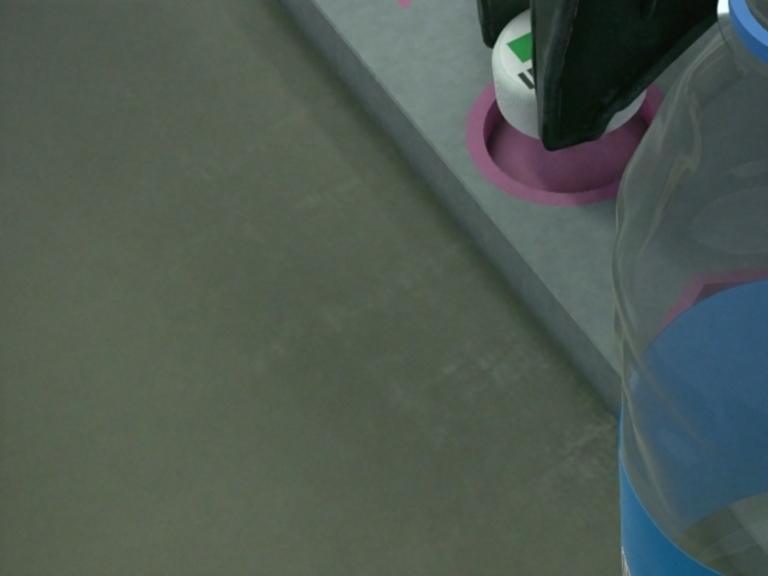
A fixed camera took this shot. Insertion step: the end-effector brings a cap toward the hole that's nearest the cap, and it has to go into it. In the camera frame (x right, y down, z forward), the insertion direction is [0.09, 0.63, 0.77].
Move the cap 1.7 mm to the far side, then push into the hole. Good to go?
Not yet. That move goes the wrong way. Tilt the cap's back end 3° right, pivoting on its lower end. Move the cap 1.7 mm to the near side. Then slide it straight in.

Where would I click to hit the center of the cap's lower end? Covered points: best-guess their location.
(571, 87)

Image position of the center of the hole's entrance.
(568, 128)

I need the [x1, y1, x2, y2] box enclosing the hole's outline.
[483, 66, 654, 192]

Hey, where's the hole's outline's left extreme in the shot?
(483, 133)

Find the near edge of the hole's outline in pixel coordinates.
(572, 192)

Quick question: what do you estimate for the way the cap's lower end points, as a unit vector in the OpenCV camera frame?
[0.15, 0.65, 0.75]

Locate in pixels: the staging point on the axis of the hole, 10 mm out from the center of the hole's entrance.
(566, 96)

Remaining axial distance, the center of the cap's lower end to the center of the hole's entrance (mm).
11.2 mm

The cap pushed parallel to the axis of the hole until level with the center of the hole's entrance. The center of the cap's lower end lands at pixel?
(573, 122)

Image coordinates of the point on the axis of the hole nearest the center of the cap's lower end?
(566, 93)

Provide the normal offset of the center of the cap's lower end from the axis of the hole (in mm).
2.1
